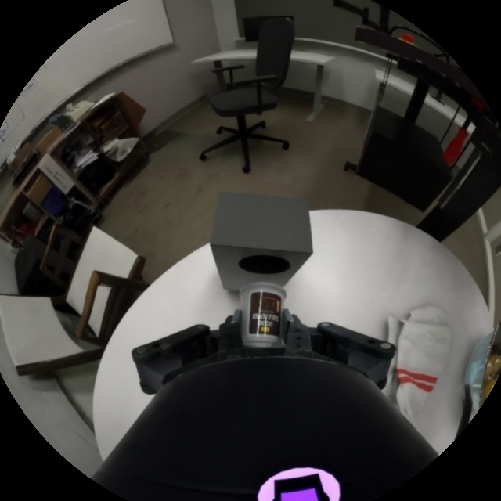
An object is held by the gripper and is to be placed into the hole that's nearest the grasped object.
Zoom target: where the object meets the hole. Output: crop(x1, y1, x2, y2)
crop(210, 190, 380, 360)
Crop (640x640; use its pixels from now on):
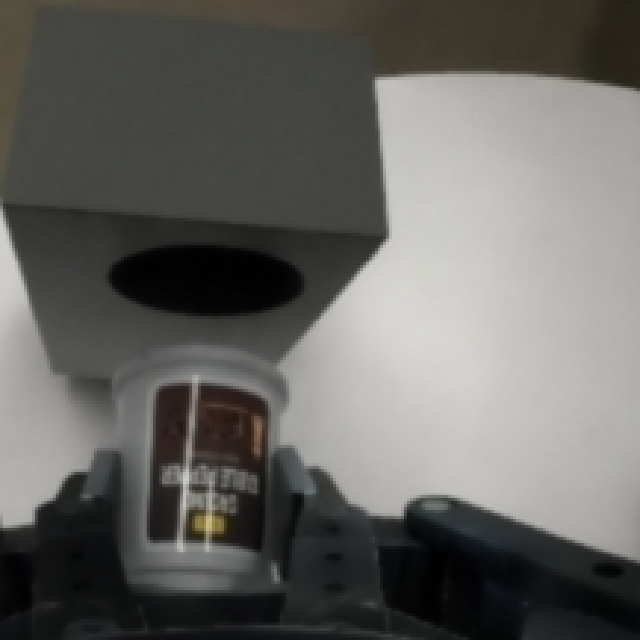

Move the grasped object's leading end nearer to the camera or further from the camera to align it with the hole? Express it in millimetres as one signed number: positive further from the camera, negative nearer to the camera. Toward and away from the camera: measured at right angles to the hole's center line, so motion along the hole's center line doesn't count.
-24.6

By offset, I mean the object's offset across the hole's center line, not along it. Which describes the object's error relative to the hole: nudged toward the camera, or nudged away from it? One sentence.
It's nudged away from the camera.

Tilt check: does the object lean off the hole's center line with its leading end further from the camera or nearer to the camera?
further

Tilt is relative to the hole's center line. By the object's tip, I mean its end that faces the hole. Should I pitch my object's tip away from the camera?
No.

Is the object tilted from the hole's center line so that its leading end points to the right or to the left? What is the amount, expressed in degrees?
0 deg

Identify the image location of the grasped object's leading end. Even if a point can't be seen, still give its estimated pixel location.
[201, 388]

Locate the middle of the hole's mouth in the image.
[206, 284]

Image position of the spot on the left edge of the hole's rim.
[107, 280]

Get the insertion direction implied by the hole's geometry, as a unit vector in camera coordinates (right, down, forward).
[0.07, -0.90, 0.42]

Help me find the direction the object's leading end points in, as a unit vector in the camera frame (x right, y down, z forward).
[0.08, -0.76, 0.64]

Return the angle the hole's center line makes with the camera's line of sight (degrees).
69 deg

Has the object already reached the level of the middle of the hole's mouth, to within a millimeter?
no

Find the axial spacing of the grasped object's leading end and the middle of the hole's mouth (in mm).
18.8 mm

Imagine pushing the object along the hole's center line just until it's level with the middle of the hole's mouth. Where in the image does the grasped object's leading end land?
[204, 318]

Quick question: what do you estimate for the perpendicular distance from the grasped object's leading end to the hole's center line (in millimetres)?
24.6 mm
